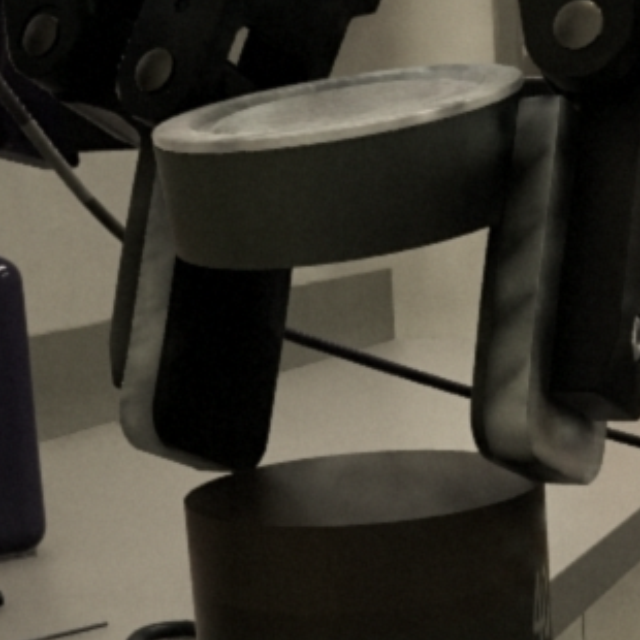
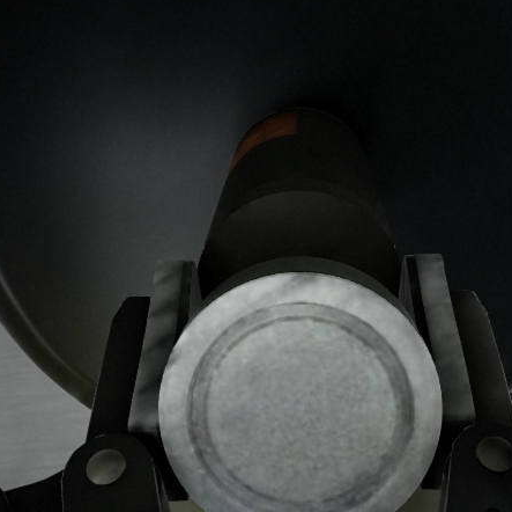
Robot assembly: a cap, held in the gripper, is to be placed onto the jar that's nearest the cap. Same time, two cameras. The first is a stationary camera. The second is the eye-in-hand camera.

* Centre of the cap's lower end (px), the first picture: (357, 217)
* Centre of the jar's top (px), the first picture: (364, 482)
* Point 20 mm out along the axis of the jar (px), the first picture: (353, 304)
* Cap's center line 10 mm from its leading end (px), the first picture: (341, 127)
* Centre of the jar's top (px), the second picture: (299, 292)
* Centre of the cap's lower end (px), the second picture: (300, 383)
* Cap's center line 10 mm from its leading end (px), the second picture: (300, 406)
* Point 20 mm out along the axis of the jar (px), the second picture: (298, 341)
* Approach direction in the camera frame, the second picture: [0.00, -0.34, 0.94]
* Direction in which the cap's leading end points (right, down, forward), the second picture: [0.00, -0.14, 0.99]
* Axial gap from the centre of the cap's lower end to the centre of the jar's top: 29.4 mm
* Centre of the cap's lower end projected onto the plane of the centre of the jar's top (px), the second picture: (301, 303)
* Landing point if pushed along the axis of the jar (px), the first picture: (373, 477)
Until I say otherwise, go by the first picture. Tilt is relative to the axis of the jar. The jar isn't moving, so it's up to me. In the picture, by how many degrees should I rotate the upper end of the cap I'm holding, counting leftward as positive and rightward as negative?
-6°
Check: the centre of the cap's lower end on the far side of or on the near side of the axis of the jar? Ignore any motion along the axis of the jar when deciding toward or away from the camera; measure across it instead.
Far side
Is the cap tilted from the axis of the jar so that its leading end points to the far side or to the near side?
Far side
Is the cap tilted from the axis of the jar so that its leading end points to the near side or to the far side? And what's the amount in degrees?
10° to the far side
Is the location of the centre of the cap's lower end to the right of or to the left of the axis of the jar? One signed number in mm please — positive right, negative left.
1.0
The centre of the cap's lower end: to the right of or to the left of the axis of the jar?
Right
